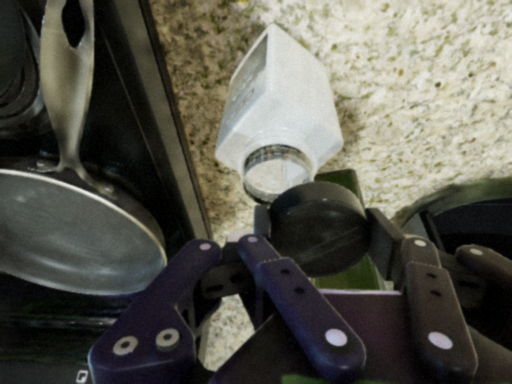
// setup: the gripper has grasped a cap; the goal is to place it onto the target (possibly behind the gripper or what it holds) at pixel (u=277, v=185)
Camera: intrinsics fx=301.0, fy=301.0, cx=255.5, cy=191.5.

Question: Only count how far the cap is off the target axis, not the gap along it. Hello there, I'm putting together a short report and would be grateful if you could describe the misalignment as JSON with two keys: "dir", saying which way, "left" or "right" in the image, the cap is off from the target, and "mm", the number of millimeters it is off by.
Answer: {"dir": "right", "mm": 21}
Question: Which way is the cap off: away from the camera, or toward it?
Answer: toward
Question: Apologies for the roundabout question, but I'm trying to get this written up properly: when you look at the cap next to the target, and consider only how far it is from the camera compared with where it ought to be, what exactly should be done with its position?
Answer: Move it farther from the camera
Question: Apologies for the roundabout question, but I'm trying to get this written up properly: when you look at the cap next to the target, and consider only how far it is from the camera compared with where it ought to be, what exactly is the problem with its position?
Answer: It's too close to the camera
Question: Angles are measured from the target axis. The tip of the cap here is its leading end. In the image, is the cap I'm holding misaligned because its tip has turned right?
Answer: No
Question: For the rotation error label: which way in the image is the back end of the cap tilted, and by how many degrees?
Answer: Right, 2.6°
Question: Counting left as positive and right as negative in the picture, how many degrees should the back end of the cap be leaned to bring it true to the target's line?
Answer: 2.6°
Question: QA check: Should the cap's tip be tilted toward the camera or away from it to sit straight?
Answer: The tip should be tilted 11.2° toward the camera.
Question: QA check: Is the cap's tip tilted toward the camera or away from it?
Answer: The tip is tilted 11.2° away from the camera.
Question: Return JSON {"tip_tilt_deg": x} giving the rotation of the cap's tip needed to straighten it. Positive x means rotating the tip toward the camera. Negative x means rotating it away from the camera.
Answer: {"tip_tilt_deg": 11.2}
